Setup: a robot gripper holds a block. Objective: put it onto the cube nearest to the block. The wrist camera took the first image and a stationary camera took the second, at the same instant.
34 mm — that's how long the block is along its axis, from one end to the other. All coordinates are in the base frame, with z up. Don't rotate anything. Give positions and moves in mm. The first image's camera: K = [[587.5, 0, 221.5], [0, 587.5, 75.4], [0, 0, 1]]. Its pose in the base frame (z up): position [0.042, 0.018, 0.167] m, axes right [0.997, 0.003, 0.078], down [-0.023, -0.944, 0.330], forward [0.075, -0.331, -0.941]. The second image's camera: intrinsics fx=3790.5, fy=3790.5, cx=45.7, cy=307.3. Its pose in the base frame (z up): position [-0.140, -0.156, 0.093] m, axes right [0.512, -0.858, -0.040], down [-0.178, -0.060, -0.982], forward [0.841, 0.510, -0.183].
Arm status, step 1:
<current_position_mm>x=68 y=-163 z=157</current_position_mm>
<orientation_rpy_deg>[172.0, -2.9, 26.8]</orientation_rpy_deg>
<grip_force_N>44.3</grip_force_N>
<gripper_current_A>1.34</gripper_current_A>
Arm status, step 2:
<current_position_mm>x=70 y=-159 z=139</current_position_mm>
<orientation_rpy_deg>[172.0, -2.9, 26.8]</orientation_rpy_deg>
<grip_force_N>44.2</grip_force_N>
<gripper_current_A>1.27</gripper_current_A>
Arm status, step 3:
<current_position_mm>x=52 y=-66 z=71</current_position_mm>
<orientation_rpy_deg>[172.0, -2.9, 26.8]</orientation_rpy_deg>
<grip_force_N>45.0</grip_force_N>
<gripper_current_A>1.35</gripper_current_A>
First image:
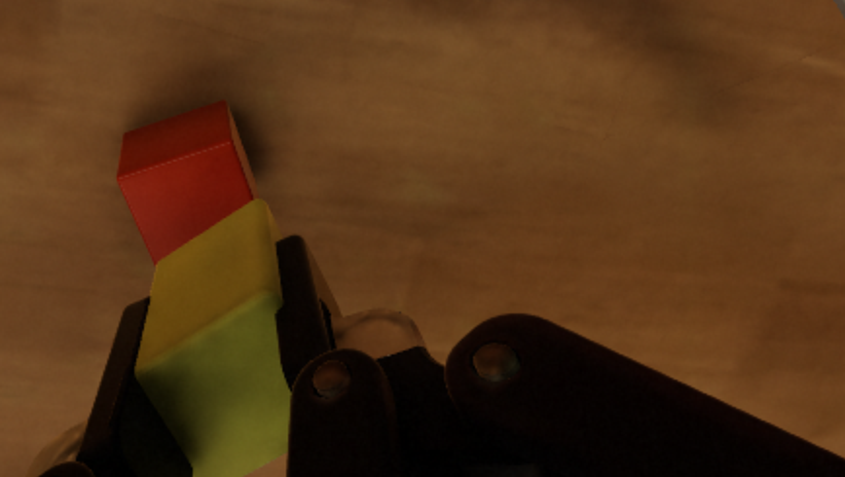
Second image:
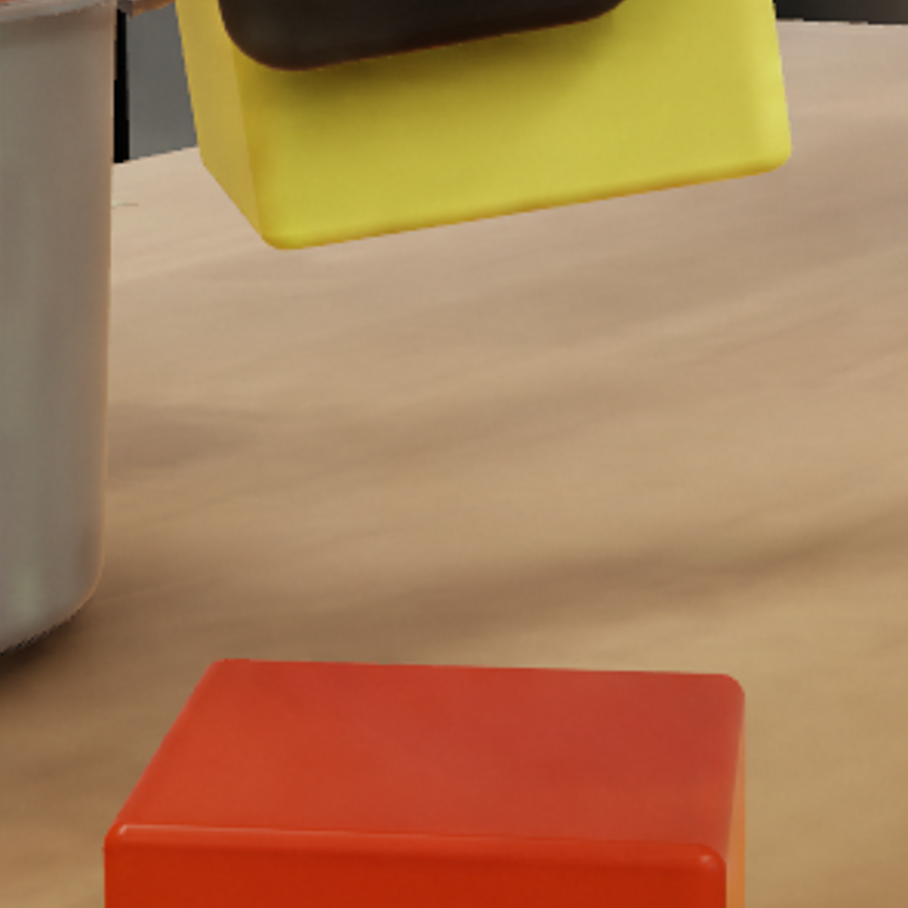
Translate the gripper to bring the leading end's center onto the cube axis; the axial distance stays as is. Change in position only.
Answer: x=-8 y=-1 z=0
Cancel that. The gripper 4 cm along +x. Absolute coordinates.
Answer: x=92 y=-66 z=71
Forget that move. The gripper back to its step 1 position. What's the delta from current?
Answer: x=16 y=-97 z=86
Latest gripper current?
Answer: 1.35 A
